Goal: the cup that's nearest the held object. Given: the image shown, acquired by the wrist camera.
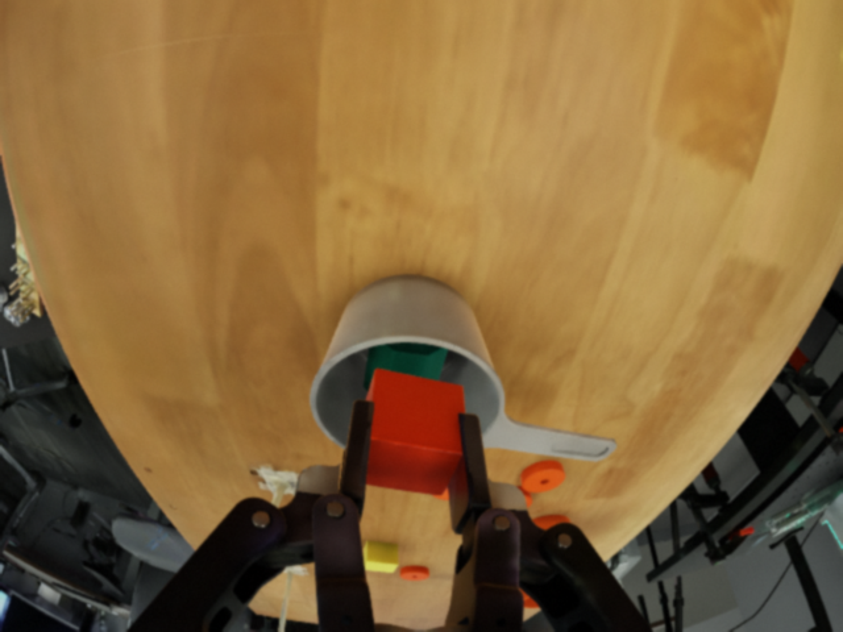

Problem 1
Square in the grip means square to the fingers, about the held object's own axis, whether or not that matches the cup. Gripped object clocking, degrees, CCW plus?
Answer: -5.1°
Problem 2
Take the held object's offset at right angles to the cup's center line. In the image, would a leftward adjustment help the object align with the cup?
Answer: Yes
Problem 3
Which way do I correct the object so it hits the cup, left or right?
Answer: left
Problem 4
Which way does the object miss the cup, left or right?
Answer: right
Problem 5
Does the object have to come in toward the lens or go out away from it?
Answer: out
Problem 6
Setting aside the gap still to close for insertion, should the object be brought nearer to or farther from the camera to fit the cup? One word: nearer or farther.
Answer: farther
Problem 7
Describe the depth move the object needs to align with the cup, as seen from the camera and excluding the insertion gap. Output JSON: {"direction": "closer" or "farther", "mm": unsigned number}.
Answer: {"direction": "farther", "mm": 20}
